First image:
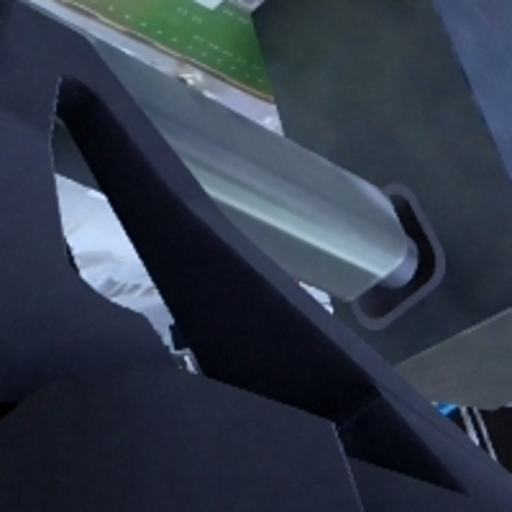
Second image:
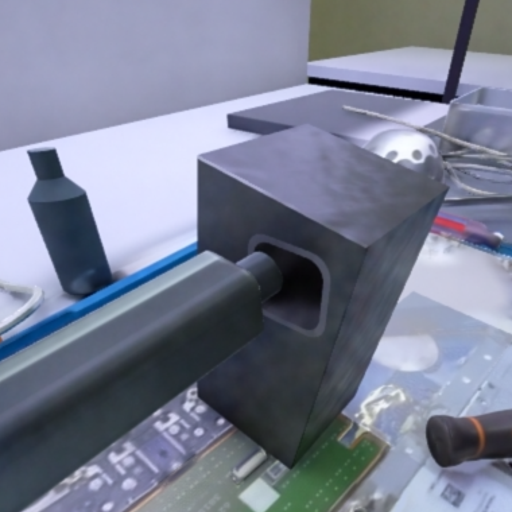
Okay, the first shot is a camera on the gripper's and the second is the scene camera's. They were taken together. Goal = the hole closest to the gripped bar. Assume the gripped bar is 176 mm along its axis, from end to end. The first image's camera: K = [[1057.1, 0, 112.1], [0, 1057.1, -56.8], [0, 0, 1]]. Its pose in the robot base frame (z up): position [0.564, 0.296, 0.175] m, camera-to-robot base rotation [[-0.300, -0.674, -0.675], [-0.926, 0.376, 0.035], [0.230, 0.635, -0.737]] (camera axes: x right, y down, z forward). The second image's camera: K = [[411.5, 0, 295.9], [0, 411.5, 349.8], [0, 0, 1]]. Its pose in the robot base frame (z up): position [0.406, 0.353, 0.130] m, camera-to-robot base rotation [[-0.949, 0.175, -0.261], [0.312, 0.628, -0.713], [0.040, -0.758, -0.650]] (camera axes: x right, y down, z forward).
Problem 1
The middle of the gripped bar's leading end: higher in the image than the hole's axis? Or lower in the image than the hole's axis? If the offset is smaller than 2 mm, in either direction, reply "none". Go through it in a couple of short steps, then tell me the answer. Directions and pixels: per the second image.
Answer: Leading end at (266, 272), hole at (286, 287)
Gap along the axis ≈ 2.8 mm
Pushed straight in, it lands at (274, 267)
Its miss has a component of 23.0 px toward the top of the picture
Scale that way ≈ 4.59 px/mm
Offset = 23.0 / 4.59 = 5.0 mm
Answer: Higher

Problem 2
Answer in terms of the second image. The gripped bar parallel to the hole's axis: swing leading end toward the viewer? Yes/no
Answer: No
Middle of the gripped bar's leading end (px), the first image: (396, 261)
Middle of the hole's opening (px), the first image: (384, 255)
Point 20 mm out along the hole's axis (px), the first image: (308, 235)
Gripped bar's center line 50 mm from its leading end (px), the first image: (193, 161)
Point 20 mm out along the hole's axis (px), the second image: (223, 330)
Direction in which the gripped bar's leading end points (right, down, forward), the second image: [0.66, -0.54, 0.52]
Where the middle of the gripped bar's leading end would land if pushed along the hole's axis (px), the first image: (406, 263)

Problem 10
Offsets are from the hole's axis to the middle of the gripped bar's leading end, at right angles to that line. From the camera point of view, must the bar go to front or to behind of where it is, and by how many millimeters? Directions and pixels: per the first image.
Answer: To behind, 5.0 mm

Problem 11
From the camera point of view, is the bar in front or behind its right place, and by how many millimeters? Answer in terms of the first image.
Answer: In front, 5.0 mm
